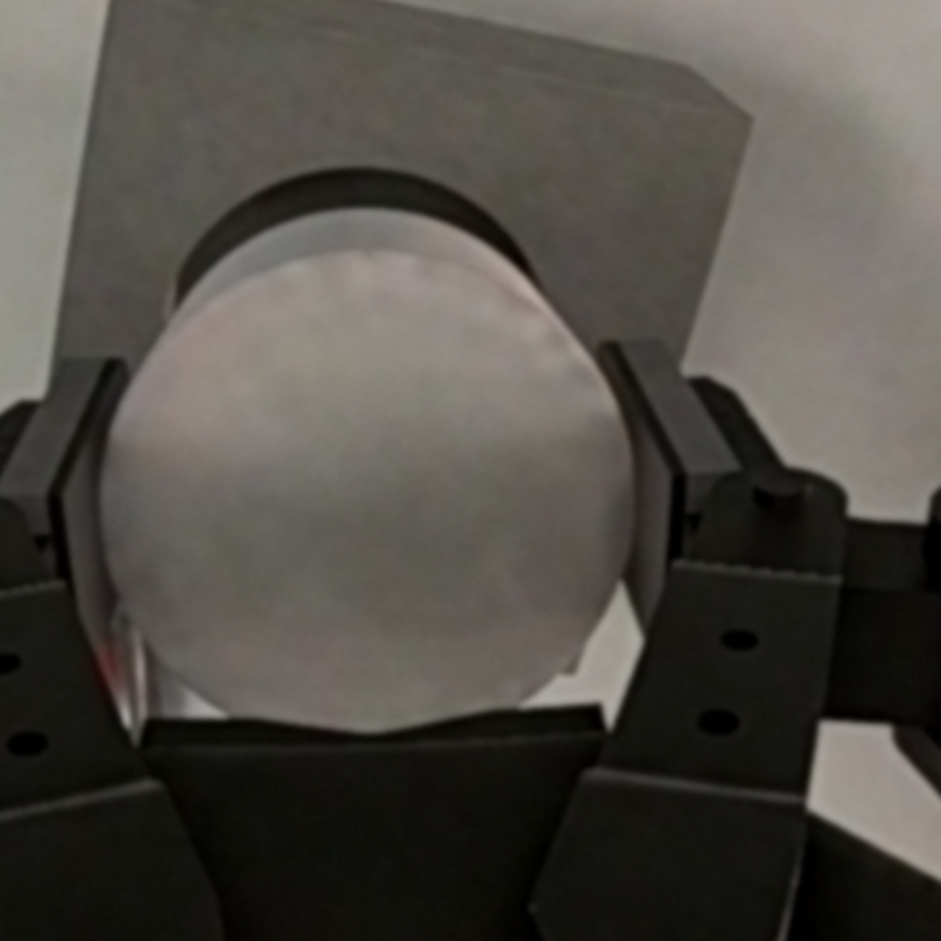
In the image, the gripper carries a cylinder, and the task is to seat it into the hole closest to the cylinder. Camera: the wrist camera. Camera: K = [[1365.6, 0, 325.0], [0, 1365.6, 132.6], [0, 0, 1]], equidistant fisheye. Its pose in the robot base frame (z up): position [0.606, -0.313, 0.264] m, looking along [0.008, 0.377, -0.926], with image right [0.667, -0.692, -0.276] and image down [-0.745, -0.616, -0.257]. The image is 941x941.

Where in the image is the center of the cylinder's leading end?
(363, 421)
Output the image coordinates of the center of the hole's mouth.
(355, 355)
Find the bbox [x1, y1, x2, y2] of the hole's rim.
[160, 166, 550, 523]
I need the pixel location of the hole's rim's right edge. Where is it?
(550, 341)
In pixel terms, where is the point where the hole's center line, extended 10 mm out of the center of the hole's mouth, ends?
(357, 383)
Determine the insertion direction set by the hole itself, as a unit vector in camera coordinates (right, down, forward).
[0.00, -0.25, 0.97]
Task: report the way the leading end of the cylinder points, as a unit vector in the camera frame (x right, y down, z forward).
[0.01, -0.06, 1.00]
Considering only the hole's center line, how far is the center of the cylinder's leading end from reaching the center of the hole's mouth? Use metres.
0.0343 m
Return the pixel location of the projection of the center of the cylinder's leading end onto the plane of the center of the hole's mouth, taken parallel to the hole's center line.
(357, 317)
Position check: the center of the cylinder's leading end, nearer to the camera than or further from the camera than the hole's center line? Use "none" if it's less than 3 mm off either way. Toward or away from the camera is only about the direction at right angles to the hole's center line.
nearer
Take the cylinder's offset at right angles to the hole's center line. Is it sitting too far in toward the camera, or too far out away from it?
Too far in toward the camera
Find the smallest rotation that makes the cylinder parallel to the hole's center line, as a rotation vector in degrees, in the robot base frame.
[8, -7, -3]
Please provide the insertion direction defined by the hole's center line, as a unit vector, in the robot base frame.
[0.19, 0.52, -0.83]
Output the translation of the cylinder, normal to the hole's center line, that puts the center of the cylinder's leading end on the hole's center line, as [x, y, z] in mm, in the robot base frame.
[-4.4, -3.0, -2.9]
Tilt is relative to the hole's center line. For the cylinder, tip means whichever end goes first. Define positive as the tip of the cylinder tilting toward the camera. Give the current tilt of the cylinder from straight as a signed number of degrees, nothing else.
-11
